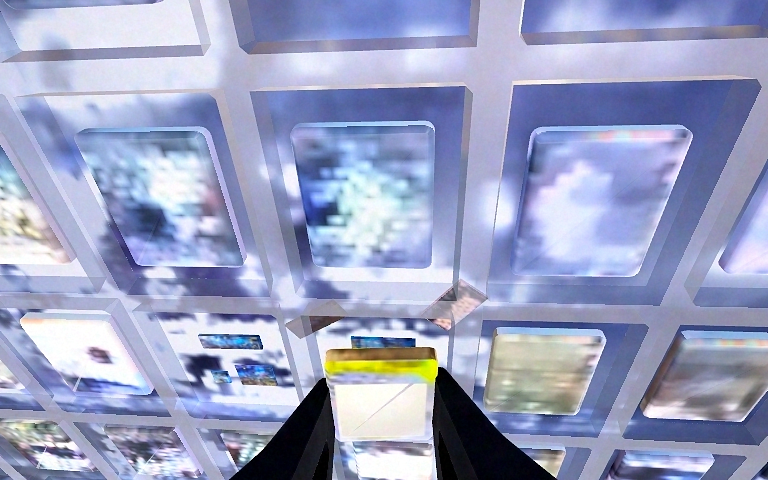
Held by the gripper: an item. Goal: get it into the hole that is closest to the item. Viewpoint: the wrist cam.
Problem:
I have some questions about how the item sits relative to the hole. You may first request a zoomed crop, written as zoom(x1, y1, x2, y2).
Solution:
zoom(230, 170, 540, 480)
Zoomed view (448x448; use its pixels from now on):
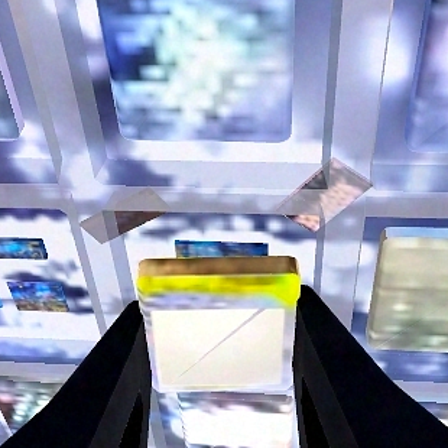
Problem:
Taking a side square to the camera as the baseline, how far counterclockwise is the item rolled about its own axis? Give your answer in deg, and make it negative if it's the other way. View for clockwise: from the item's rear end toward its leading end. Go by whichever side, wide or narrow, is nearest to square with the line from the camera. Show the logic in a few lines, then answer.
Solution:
Across its leading end, its midline runs from [147, 316] to [294, 313]
Square to the camera, that would run from [146, 315] to [293, 315]
So it's rolled about 1° counterclockwise
Answer: 1
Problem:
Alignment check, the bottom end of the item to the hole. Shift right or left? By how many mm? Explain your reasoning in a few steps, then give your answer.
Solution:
Leading end at [220, 315], hole at [219, 302]
Gap along the axis ≈ 3.2 mm
Pushed straight in, it lands at [221, 300]
Its miss has a component of 2.6 px right
Scale that way ≈ 5.46 px/mm
Offset = 2.6 / 5.46 = 0.5 mm
Answer: left, 0.5 mm
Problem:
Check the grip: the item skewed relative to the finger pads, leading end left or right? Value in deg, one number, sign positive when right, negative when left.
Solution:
0
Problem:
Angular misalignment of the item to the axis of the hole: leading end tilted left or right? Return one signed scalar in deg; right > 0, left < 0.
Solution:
-5
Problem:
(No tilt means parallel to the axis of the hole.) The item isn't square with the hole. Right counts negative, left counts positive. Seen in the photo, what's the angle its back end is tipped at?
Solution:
-5°
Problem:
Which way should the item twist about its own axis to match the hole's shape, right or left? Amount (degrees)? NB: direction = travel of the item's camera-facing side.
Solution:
left, 1°
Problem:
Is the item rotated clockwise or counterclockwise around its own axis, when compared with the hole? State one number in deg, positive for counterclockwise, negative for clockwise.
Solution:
-1
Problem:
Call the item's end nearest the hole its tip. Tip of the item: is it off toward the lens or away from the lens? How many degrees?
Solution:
Away from the lens, 2°
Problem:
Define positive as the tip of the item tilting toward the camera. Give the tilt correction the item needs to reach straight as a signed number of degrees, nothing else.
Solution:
2
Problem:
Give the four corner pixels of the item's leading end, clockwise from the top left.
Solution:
[137, 254], [298, 251], [290, 366], [154, 368]
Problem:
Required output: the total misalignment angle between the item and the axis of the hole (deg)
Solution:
5°
